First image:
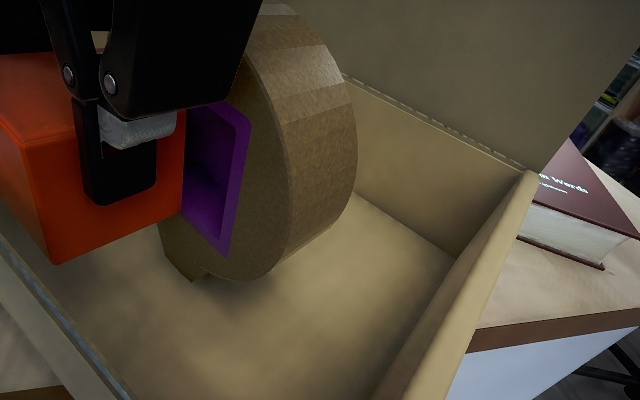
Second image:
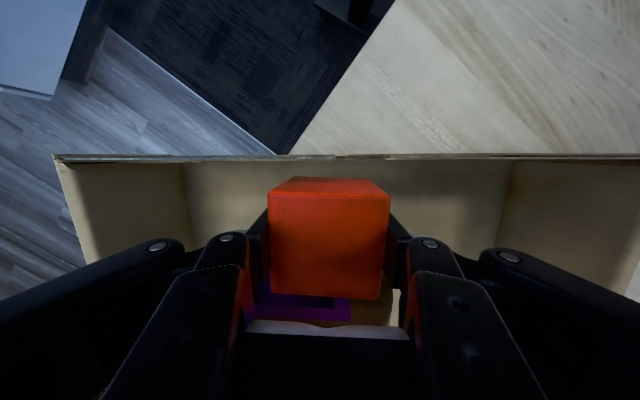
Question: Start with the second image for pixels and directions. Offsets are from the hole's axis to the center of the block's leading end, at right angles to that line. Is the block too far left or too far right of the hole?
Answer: right

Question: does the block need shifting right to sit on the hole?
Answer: no
